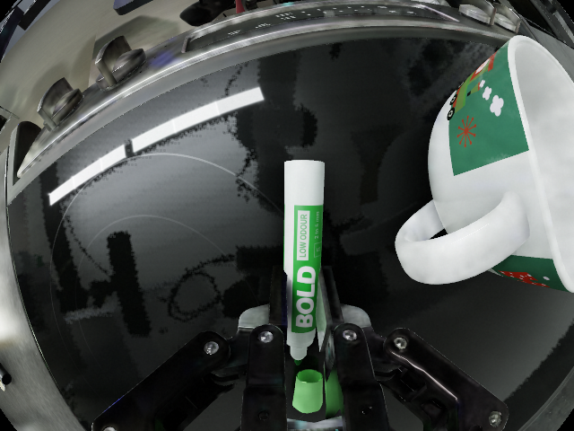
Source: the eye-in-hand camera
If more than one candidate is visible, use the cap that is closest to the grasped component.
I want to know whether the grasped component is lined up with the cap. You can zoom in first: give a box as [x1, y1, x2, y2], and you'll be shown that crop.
[240, 310, 340, 410]
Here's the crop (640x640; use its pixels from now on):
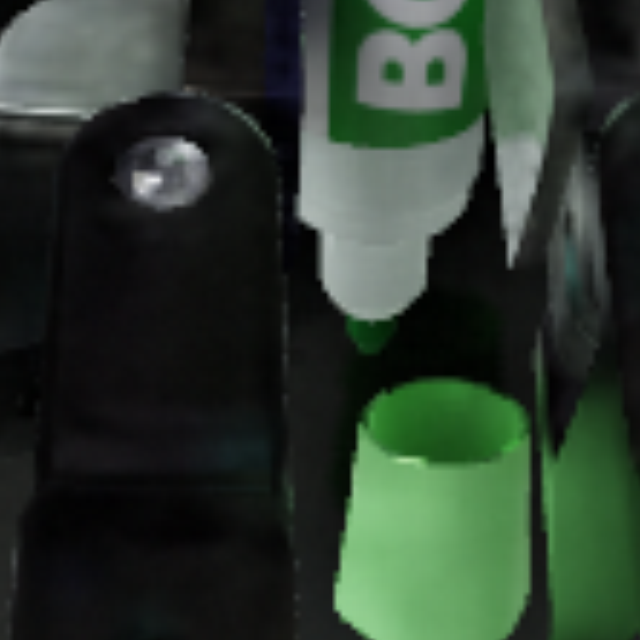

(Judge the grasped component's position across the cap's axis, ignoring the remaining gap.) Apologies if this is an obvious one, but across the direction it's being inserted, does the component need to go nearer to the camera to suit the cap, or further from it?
nearer

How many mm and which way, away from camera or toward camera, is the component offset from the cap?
3.9 mm away from the camera.

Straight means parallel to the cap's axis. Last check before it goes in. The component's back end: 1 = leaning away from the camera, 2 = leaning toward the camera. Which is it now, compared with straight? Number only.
2
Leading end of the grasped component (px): [369, 350]
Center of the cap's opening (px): [445, 421]
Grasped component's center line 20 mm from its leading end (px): [378, 184]
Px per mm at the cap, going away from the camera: 5.9
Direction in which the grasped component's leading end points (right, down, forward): [-0.02, 0.99, 0.11]
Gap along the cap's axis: 5.5 mm
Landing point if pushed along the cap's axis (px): [367, 396]
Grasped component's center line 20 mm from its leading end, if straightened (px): [376, 165]
